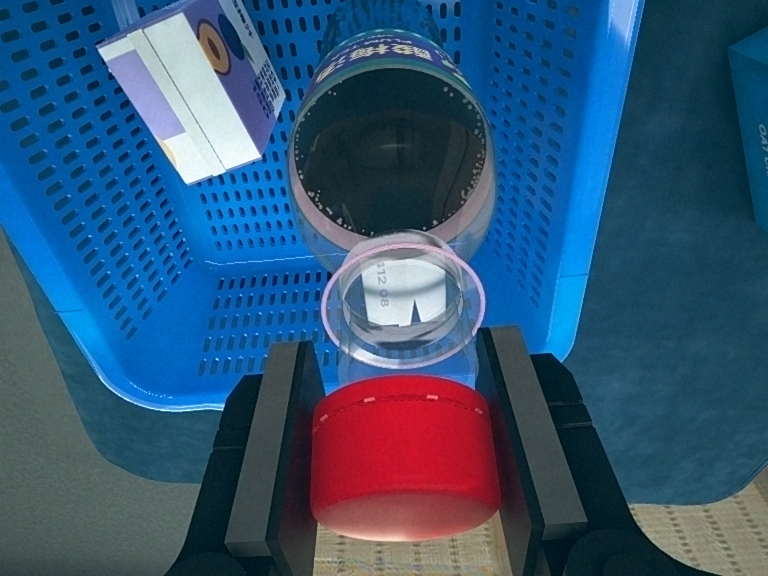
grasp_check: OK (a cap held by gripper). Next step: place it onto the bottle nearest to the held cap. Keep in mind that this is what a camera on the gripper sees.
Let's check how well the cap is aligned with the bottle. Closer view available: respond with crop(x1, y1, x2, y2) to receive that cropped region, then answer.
crop(230, 240, 560, 570)
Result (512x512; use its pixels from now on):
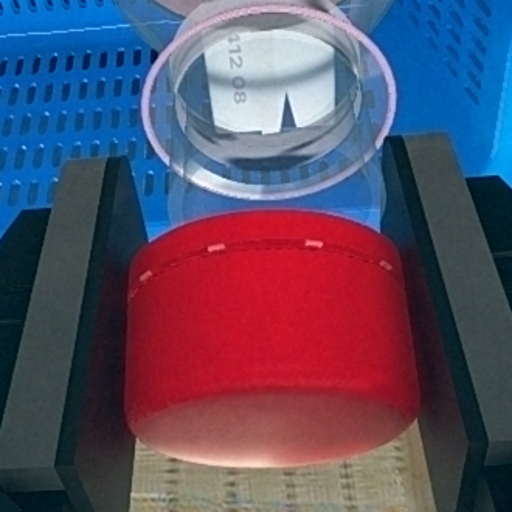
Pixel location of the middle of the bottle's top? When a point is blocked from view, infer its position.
(276, 208)
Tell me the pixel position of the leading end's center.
(265, 275)
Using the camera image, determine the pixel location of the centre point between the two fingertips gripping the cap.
(262, 238)
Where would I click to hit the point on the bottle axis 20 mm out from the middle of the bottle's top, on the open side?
(290, 367)
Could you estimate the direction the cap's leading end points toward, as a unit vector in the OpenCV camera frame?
[-0.03, -0.78, 0.63]
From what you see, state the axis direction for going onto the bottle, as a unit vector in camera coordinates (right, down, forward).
[-0.03, -0.62, 0.79]
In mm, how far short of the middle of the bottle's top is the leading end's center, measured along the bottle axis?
5 mm
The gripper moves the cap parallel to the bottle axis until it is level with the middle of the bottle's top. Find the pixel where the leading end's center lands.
(262, 242)
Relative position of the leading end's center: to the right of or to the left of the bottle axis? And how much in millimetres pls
2 mm left
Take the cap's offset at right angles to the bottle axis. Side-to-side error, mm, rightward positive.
-2 mm
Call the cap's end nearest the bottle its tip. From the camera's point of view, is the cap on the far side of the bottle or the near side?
The far side
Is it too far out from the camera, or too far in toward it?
Too far out from the camera, 6 mm.
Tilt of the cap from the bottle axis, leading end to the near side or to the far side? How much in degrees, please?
13° to the near side
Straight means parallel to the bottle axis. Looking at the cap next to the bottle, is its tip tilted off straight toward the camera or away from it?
Its tip is tilted off toward the camera.
